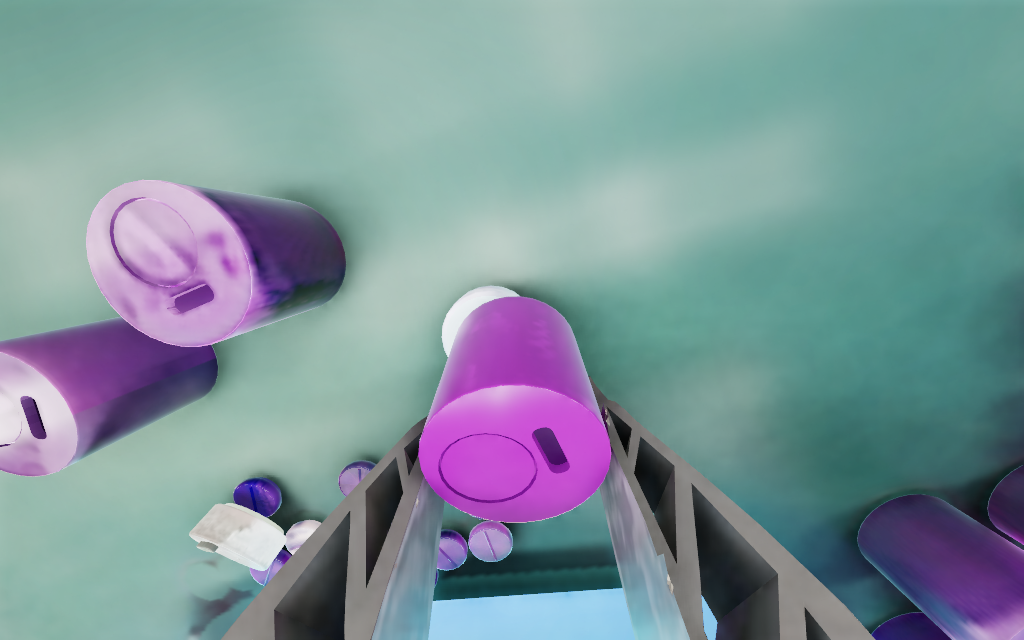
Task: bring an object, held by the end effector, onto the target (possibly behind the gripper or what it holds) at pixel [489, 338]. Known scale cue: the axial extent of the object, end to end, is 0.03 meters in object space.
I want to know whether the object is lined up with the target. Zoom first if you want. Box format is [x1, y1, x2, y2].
[380, 220, 700, 540]
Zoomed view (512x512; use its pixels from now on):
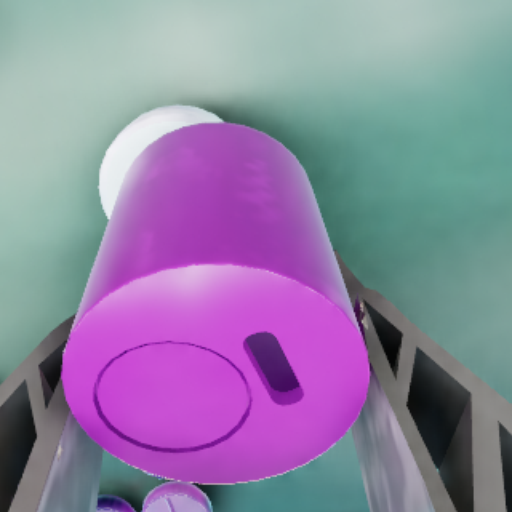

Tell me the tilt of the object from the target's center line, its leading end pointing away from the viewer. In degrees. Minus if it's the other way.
-11

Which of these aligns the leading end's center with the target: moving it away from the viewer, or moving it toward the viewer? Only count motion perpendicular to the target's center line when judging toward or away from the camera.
toward

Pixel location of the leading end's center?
(215, 211)

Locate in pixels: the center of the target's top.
(174, 189)

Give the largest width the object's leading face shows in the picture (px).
194 px

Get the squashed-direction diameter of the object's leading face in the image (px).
167 px

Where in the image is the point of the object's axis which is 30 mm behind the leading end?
(215, 388)

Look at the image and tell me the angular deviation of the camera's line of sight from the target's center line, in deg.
19°

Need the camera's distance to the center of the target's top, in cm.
7.8 cm

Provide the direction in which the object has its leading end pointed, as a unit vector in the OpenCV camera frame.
[0.01, -0.43, 0.90]

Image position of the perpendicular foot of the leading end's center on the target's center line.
(171, 199)

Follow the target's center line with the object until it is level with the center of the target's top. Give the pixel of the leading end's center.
(216, 200)
